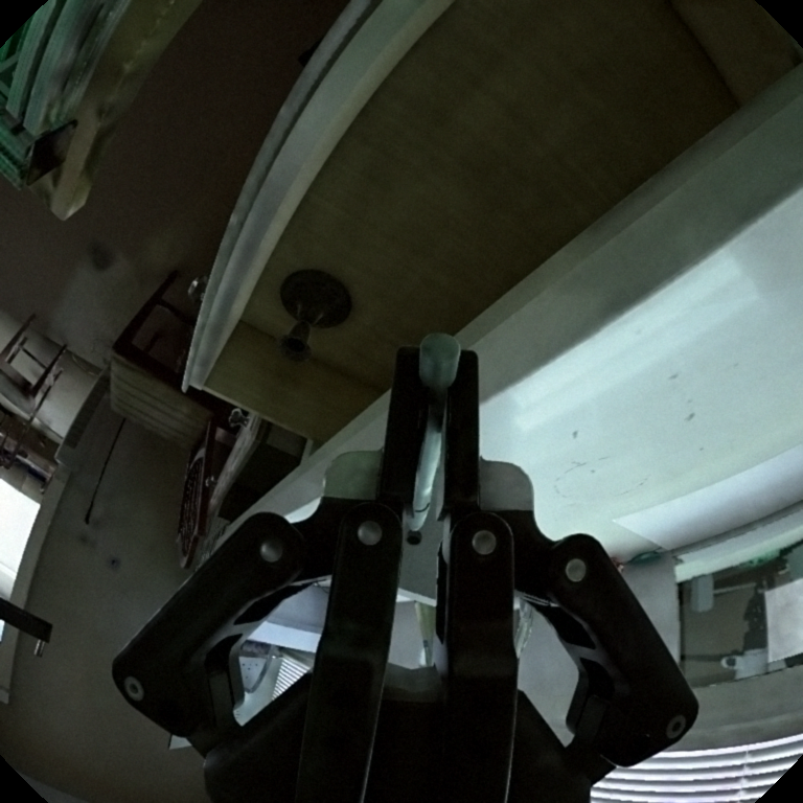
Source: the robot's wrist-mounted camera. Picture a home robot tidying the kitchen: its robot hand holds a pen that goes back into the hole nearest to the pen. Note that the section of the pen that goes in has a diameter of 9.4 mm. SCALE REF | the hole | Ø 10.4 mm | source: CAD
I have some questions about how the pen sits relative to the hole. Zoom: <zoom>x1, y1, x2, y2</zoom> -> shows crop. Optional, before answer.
<zoom>360, 450, 470, 560</zoom>
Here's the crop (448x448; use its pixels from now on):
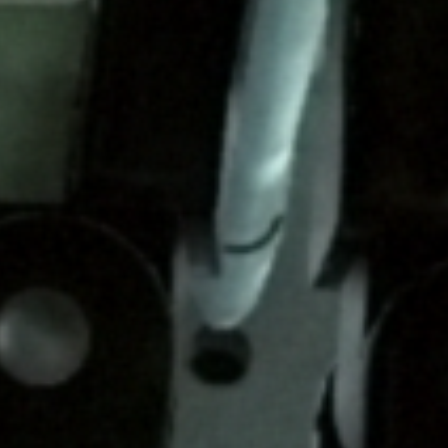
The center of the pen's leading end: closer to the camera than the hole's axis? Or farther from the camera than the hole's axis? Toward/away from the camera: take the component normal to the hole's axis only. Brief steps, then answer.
Leading end at (222, 307), hole at (219, 354)
Gap along the axis ≈ 15.5 mm
Pushed straight in, it lands at (218, 336)
Its miss has a component of 17.4 px farther from the camera
Scale that way ≈ 6.11 px/mm
Offset = 17.4 / 6.11 = 2.8 mm
Answer: farther
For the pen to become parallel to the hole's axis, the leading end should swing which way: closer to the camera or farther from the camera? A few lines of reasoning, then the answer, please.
If it were straight, the pen would be seen about 17° from end-on
It's seen about 13° from end-on
Its back end leans 17 - 13 = 4° closer to the camera, so its leading end points farther from the camera
Answer: closer
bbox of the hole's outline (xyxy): [185, 322, 252, 386]
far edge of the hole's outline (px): (224, 322)
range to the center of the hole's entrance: 23.5 cm
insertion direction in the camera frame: [-0.01, 0.59, 0.81]
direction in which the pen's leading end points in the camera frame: [0.00, 0.53, 0.85]
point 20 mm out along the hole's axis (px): (225, 318)
